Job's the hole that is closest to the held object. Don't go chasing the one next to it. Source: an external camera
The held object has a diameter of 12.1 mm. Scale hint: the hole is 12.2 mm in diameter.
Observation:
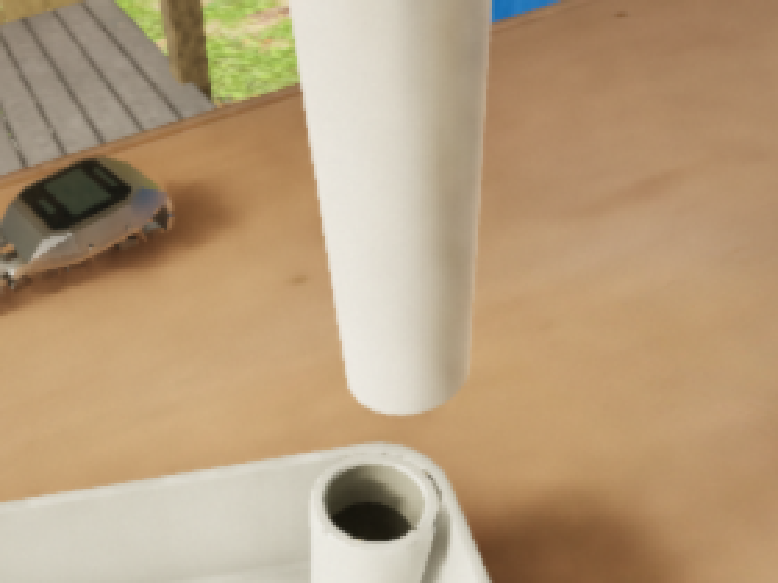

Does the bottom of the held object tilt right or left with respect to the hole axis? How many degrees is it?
Right, 8°
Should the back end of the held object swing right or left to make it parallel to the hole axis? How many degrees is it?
Right, 8°
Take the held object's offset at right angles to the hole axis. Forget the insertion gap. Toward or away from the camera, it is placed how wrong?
Too far away from the camera
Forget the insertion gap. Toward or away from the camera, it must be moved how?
Toward the camera
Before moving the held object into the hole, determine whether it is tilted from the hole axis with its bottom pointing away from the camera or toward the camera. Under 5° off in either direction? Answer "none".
none
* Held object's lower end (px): (406, 372)
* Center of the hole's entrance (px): (374, 499)
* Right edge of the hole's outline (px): (425, 506)
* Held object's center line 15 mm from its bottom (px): (400, 244)
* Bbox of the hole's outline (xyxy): [325, 462, 425, 540]
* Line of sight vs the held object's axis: 45°
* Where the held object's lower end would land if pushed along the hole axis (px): (388, 484)
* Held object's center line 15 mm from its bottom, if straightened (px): (428, 237)
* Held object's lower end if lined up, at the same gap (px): (389, 389)
